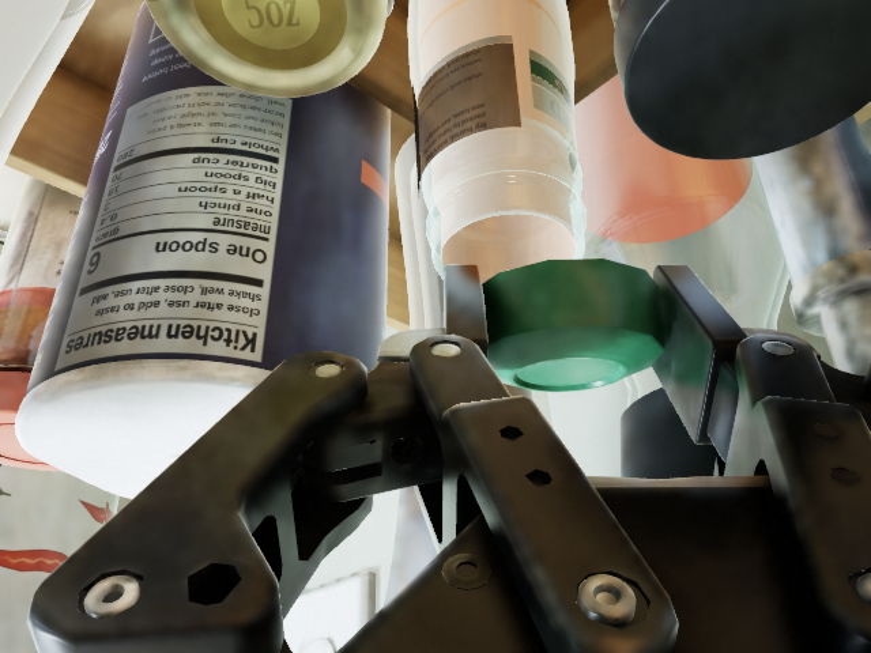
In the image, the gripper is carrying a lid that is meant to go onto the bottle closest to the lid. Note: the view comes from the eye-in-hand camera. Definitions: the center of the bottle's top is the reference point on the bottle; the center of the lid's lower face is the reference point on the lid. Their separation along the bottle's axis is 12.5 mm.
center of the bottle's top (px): (508, 258)
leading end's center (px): (561, 299)
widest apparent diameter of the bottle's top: 153 px
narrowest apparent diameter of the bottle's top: 89 px
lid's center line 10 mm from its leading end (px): (565, 342)
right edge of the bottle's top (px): (586, 249)
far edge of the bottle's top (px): (514, 299)
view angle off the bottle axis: 54°
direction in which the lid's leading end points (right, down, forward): [-0.02, -0.93, 0.36]
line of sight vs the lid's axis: 67°
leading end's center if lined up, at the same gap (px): (512, 304)
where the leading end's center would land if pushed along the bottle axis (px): (555, 252)

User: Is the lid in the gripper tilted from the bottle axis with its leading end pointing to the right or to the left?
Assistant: right

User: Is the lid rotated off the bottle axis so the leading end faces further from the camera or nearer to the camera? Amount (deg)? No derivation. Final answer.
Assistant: nearer, 10°

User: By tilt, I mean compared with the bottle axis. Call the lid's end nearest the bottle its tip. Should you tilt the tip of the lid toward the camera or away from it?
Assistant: away

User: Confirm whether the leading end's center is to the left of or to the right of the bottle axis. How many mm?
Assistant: right, 11 mm

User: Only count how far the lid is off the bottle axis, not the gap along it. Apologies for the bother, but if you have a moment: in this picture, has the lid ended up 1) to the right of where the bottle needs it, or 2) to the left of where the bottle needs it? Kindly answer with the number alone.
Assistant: 1
